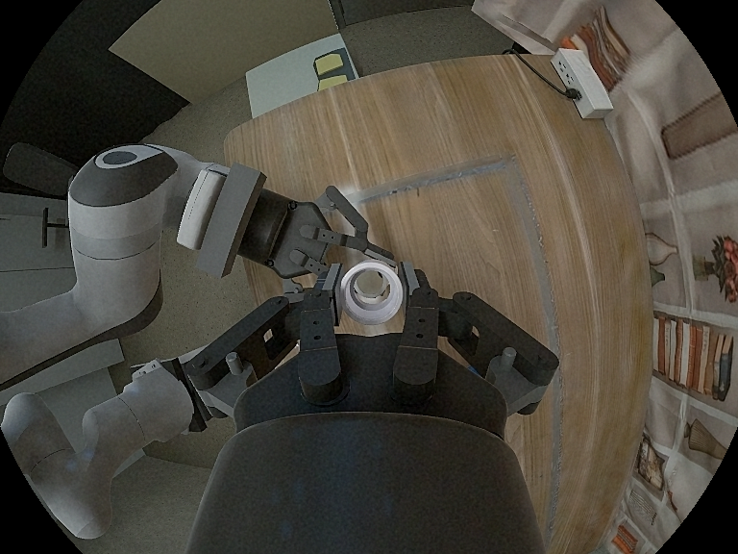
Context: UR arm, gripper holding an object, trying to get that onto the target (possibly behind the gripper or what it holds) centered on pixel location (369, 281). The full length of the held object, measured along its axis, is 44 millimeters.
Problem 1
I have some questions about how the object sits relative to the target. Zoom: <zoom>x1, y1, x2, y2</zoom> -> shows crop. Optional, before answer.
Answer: <zoom>340, 250, 440, 350</zoom>
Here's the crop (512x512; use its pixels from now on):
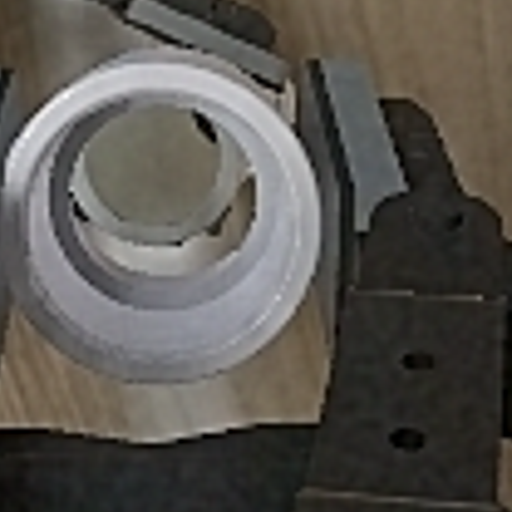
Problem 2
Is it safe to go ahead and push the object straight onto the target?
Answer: No. Tilt the object's back end 5 degrees left and 2 degrees up in the image, pivoting on its leading end. Shift the object 5.1 mm left. Then slide it straight on.
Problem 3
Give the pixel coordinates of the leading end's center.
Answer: [167, 174]
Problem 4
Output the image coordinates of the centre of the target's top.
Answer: [152, 158]
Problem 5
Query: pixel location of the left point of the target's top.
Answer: [64, 158]
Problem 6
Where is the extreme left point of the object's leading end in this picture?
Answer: [41, 174]
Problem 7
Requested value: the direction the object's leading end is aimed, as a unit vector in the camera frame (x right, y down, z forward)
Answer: [0.04, -0.10, 0.99]
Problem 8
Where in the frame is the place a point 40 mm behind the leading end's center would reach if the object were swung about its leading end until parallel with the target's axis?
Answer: [124, 205]
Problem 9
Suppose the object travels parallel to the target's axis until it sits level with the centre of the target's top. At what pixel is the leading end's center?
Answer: [186, 160]
